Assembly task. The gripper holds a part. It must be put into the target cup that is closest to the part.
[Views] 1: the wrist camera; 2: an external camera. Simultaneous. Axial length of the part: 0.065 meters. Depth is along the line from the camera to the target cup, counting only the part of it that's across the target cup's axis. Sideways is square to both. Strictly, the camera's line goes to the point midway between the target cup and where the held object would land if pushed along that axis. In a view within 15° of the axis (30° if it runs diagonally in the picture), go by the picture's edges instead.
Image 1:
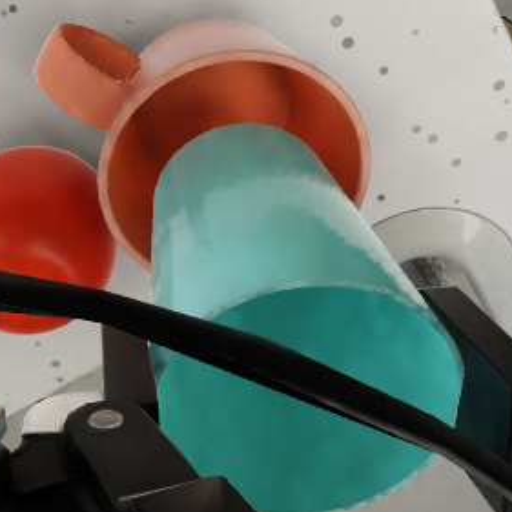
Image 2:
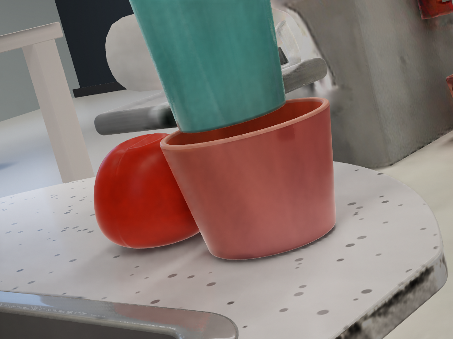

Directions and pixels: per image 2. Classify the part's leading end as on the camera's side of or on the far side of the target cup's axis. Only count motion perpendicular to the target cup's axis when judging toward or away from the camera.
camera's side
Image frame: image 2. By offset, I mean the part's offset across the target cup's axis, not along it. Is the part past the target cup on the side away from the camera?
No
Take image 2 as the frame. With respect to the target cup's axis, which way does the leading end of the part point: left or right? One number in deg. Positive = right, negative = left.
1
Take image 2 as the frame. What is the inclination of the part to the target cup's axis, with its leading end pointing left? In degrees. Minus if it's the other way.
-1
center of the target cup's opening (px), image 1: [233, 180]
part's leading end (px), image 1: [239, 199]
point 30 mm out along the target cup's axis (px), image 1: [257, 256]
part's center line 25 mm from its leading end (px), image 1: [259, 264]
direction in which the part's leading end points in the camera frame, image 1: [0.01, -0.52, 0.86]
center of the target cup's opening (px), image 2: [243, 120]
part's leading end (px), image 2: [233, 117]
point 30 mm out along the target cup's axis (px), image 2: [221, 32]
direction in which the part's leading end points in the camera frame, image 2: [0.26, 0.95, 0.19]
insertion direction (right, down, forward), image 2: [0.25, 0.95, 0.20]
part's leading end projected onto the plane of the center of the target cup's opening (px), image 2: [234, 123]
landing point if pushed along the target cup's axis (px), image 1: [238, 194]
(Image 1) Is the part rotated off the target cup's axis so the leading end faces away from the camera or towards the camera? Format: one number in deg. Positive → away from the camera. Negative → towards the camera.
-1
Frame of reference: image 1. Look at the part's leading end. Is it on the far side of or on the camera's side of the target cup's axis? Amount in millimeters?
3.6 mm to the far side
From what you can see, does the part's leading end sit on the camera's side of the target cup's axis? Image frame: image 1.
no
